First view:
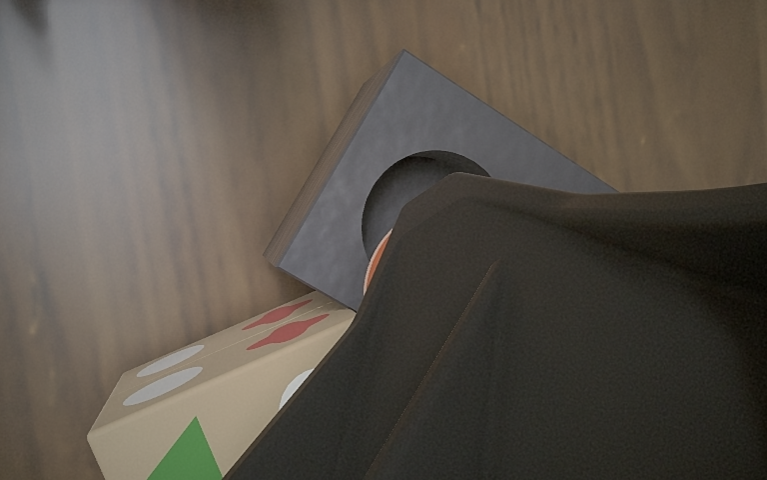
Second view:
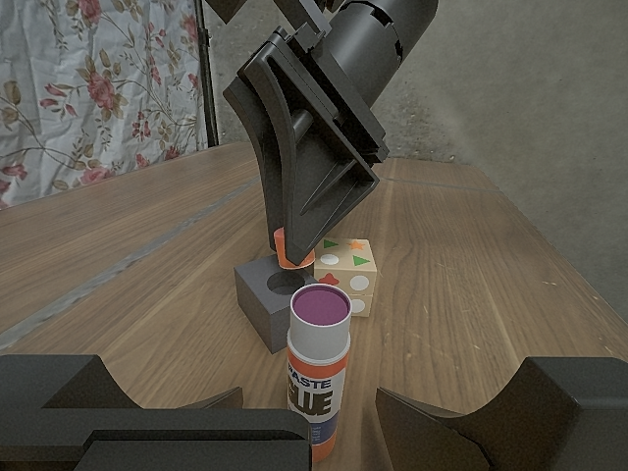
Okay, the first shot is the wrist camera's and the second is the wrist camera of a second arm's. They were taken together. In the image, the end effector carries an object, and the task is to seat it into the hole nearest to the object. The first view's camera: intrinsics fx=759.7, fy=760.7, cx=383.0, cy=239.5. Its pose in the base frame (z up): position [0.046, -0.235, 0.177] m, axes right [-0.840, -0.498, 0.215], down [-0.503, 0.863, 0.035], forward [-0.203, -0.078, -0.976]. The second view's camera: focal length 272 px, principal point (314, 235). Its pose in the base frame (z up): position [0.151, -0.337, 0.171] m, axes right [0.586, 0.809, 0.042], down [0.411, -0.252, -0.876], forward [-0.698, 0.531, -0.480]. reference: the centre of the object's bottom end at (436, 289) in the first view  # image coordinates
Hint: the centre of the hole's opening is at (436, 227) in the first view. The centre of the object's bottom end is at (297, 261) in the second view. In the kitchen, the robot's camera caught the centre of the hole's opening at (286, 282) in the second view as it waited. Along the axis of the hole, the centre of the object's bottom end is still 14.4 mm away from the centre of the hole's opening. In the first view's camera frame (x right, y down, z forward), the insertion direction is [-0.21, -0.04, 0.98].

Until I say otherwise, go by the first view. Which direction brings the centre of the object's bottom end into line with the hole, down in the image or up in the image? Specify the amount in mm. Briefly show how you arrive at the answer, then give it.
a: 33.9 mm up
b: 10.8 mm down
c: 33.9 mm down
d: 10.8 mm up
Leading end at (436, 289), hole at (436, 227)
Gap along the axis ≈ 14.4 mm
Pushed straight in, it lands at (414, 281)
Its miss has a component of 57.5 px down in the image
Scale that way ≈ 5.34 px/mm
Offset = 57.5 / 5.34 = 10.8 mm
Answer: d
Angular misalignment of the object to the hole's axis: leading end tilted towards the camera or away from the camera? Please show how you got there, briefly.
If it were straight, the object would be seen about 17° from end-on
It's seen about 32° from end-on
Its back end leans 32 - 17 = 15° away from the camera, so its leading end points towards the camera
Answer: Towards
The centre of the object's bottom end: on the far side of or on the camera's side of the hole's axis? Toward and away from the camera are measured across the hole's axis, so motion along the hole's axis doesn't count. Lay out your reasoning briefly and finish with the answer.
The first view: leading end at (436, 289), hole at (436, 227)
The second view: leading end at (297, 261), hole at (286, 282)
Let g be the gap along the axis, d the offset away from the first view's camera, and s the offset downward in the first view
s ≈ 10.8 mm
In the first view it looks 0.7 mm out along the axis: 0.28 g + 0.95 d - 0.13 s = 0.7
In the second view it looks 15.5 mm out along the axis: 0.78 g + 0.4 d + 0.47 s = 15.5
Solving: g = 14.4 mm, d = -2.0 mm
Answer: Camera's side
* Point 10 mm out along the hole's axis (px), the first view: (453, 228)
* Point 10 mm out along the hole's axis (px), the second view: (285, 271)
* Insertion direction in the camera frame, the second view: [-0.04, 0.88, 0.48]
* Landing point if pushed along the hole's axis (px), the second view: (297, 276)
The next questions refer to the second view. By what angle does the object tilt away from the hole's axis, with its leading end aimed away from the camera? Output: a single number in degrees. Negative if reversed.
-11
